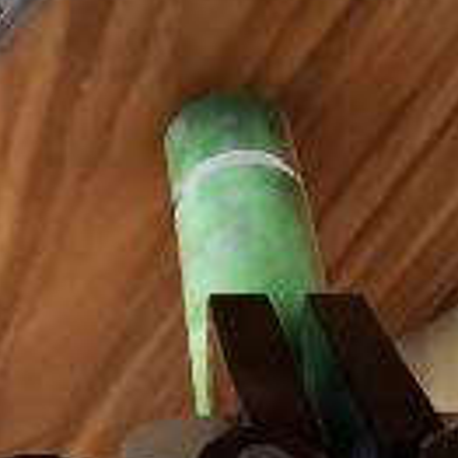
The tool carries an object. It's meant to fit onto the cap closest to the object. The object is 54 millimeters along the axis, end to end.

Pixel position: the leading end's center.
x=237, y=187
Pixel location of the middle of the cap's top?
x=235, y=177
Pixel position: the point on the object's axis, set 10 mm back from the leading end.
x=247, y=240
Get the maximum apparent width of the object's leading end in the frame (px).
117
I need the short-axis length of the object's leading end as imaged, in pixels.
83
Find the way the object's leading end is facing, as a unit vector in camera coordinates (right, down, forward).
[-0.04, -0.67, 0.74]
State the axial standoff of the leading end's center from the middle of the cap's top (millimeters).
3.3
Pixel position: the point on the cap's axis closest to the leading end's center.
x=238, y=195
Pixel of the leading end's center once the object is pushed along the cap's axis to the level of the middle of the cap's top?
x=234, y=170
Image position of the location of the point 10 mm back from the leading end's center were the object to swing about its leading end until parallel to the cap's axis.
x=248, y=243
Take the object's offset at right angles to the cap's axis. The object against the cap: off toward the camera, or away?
toward the camera
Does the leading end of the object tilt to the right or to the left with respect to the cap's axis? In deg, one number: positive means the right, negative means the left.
0.6
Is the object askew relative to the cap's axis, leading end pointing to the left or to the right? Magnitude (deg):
0.6° right
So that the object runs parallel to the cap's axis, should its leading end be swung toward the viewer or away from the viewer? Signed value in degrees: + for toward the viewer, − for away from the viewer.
4.0
